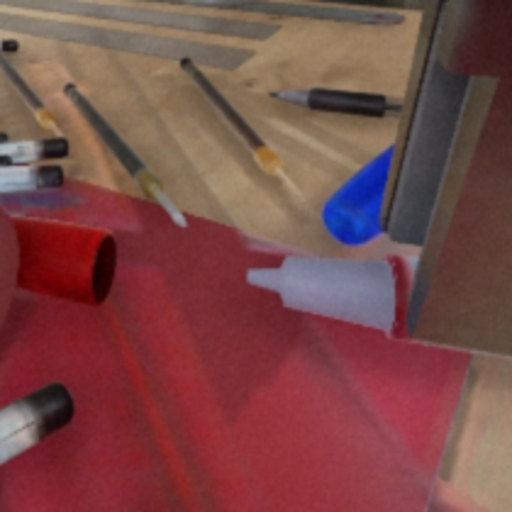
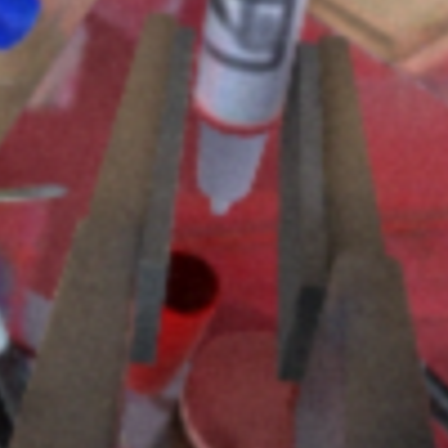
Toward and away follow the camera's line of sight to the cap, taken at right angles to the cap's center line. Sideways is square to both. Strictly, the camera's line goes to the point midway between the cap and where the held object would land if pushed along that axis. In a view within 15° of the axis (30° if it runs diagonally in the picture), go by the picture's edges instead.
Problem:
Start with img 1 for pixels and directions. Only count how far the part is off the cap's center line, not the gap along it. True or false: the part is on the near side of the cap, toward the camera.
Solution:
True
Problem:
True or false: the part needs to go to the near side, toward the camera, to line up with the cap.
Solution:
False
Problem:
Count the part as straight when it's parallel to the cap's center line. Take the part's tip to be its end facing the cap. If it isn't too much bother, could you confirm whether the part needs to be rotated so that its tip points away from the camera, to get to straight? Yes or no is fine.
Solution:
Yes
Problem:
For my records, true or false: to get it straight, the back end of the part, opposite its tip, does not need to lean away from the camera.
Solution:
True
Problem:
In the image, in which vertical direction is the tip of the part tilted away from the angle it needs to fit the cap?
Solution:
Down
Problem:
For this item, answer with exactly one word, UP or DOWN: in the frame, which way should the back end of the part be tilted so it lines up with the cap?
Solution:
DOWN
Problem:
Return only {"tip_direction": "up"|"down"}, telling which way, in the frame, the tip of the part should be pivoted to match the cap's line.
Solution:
{"tip_direction": "up"}
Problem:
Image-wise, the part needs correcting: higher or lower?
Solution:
Lower
